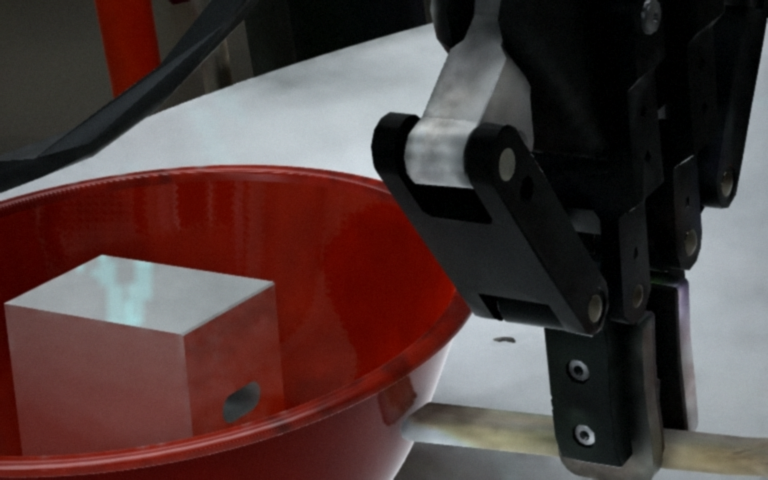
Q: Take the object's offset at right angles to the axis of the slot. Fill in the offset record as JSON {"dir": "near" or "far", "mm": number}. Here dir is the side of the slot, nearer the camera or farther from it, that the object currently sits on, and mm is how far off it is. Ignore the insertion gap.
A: {"dir": "far", "mm": 2}

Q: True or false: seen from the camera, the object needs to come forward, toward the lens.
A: True

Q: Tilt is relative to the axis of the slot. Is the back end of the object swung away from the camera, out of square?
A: No

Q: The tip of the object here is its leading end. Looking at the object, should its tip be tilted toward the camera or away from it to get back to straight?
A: toward

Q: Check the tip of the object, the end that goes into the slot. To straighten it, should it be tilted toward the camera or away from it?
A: Toward the camera

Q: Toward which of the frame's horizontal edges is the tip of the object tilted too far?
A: Toward the bottom edge

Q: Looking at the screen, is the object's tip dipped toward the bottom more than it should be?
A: Yes

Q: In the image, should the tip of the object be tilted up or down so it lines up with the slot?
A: up

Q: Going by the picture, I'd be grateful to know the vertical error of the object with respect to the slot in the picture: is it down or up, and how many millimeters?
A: Up, 3 mm
